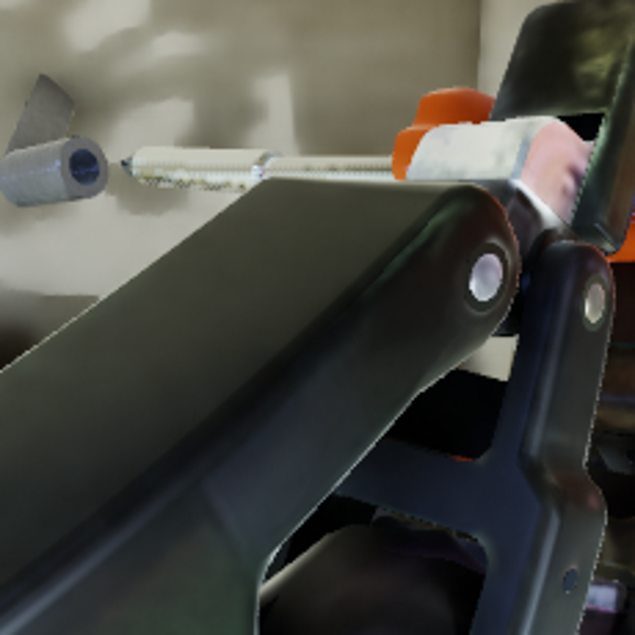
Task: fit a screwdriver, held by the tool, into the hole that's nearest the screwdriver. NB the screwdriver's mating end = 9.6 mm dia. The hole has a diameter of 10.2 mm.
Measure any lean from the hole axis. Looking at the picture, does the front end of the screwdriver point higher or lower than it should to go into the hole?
higher

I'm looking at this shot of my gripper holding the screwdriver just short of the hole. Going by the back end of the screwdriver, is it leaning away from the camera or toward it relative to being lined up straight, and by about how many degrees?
Toward the camera, 10°

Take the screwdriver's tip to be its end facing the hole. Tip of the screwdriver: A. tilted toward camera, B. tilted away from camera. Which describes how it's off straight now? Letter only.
B
